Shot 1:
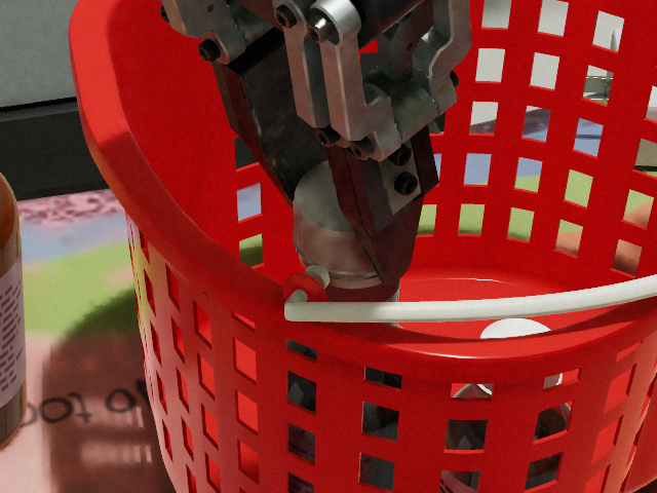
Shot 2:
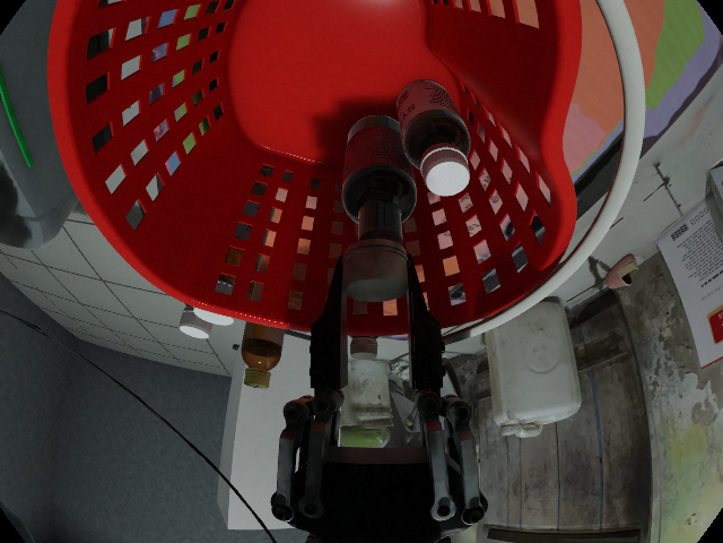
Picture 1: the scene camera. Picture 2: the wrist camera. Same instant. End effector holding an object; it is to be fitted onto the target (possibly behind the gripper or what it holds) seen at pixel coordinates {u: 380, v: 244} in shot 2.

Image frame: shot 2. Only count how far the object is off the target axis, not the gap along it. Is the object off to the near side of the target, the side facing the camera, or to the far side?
near
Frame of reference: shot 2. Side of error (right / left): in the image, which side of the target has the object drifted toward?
Left
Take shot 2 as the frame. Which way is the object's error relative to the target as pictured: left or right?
Left
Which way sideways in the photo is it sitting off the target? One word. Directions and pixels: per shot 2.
left
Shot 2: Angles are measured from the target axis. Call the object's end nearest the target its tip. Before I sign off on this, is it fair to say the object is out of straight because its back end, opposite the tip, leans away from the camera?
Yes
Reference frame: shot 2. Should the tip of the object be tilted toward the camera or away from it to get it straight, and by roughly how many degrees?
Away from the camera, 8°
